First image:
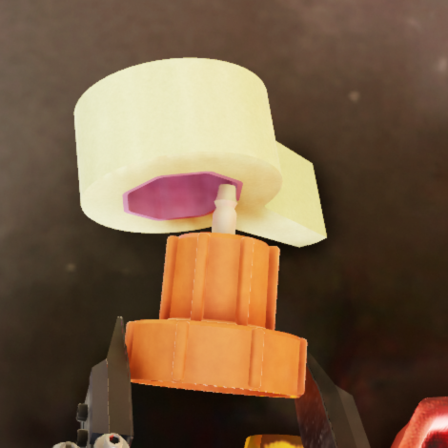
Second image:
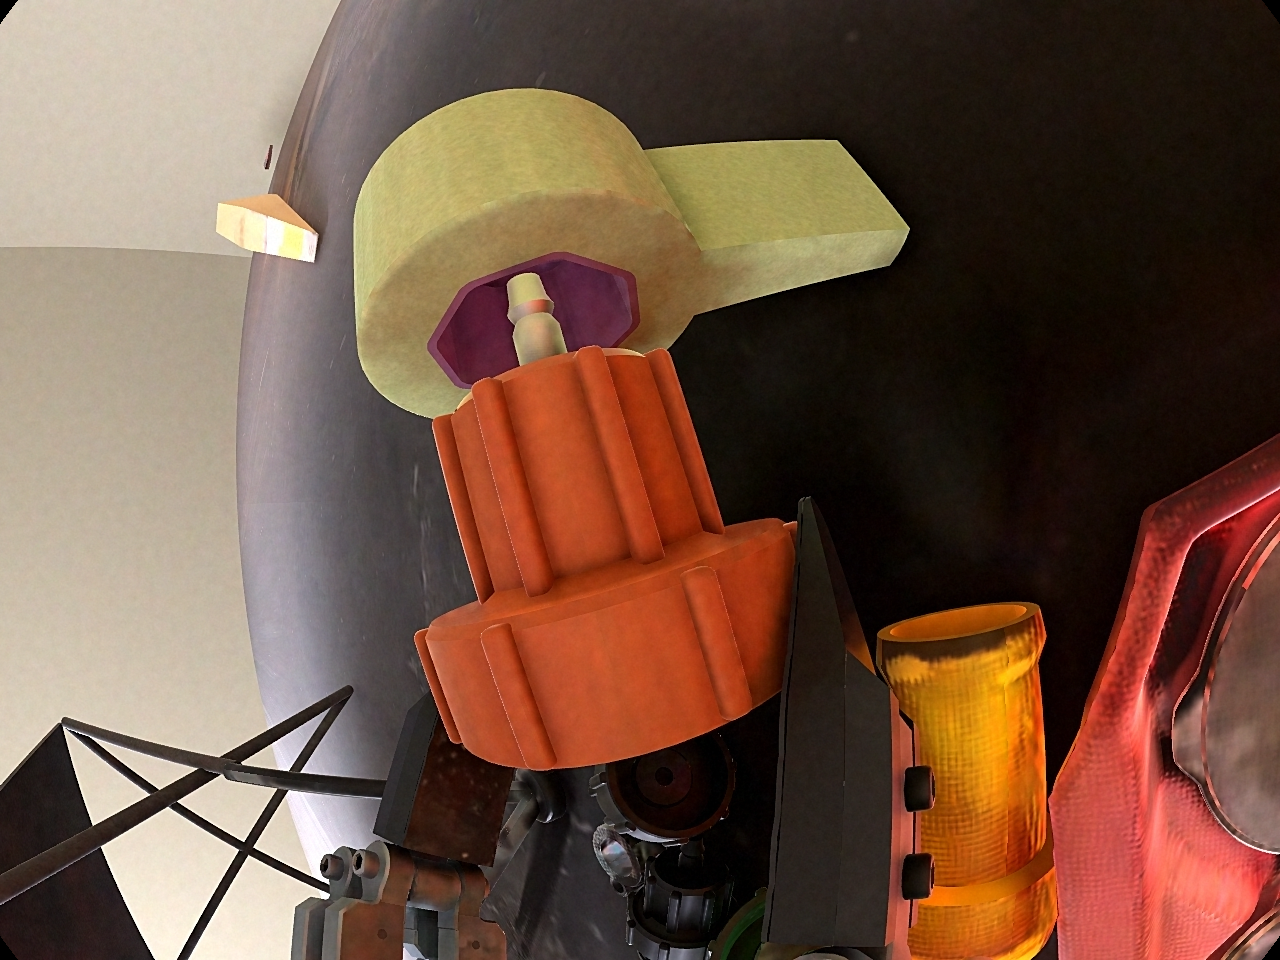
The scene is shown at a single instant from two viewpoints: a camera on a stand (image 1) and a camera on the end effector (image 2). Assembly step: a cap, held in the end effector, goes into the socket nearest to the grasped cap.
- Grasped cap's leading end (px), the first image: (227, 186)
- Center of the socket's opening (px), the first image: (182, 197)
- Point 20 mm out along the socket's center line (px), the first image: (188, 247)
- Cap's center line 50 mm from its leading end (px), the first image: (215, 326)
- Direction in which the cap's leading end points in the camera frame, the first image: [0.10, -0.96, 0.27]
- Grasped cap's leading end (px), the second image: (523, 281)
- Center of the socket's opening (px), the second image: (538, 333)
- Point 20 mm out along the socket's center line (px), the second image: (562, 412)
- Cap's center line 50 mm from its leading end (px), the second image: (601, 559)
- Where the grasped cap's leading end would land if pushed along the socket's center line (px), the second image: (519, 269)
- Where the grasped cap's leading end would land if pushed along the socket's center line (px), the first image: (226, 178)

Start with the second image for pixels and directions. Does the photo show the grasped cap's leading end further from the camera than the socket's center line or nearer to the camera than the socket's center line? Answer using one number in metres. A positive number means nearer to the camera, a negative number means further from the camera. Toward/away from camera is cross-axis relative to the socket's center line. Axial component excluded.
+0.021

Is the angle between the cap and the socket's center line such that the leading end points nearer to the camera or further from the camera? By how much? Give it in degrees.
Nearer, 15°

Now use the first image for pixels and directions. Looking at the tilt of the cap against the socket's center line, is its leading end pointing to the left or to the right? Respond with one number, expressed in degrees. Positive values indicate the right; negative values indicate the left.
+13

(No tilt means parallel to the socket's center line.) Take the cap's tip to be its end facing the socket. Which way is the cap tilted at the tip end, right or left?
Right
